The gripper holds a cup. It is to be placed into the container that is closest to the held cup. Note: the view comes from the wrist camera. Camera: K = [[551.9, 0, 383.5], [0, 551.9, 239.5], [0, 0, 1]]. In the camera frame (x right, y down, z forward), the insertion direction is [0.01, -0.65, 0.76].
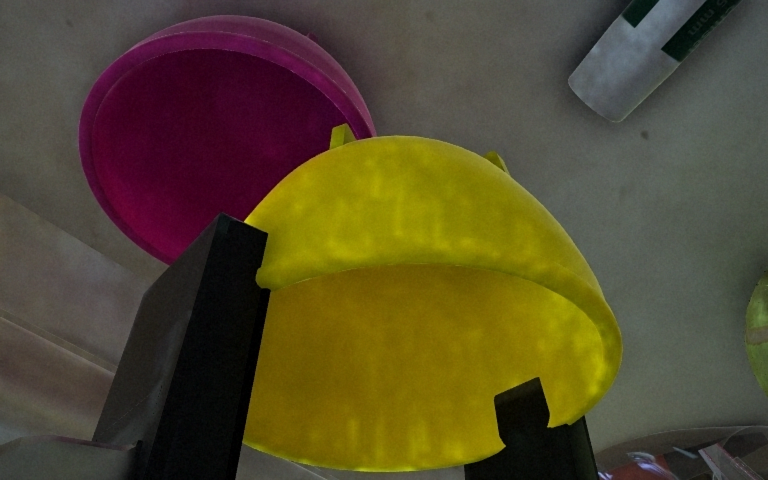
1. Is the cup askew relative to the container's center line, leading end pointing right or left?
left

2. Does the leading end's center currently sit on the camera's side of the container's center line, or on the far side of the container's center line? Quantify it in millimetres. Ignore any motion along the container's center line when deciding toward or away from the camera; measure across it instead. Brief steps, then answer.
Leading end at (392, 217), container at (233, 183)
Gap along the axis ≈ 11.9 mm
Pushed straight in, it lands at (392, 180)
Its miss has a component of 34.2 px towards the camera
Scale that way ≈ 4.15 px/mm
Offset = 34.2 / 4.15 = 8.2 mm
=> camera's side, 8.2 mm

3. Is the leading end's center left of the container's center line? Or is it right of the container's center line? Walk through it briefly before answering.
Leading end at (392, 217), container at (233, 183)
Gap along the axis ≈ 11.9 mm
Pushed straight in, it lands at (392, 180)
Its miss has a component of 155.0 px right
Scale that way ≈ 5.11 px/mm
Offset = 155.0 / 5.11 = 30.3 mm
=> right

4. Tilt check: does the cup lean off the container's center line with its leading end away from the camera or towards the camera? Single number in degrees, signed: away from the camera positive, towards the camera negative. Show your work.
If it were straight, the cup would be seen about 38° from end-on
It's seen about 45° from end-on
Its back end leans 45 - 38 = 7° away from the camera, so its leading end points towards the camera
=> -7
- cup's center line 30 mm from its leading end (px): (400, 364)
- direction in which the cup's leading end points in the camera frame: [-0.03, -0.73, 0.68]
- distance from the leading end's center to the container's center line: 31.4 mm
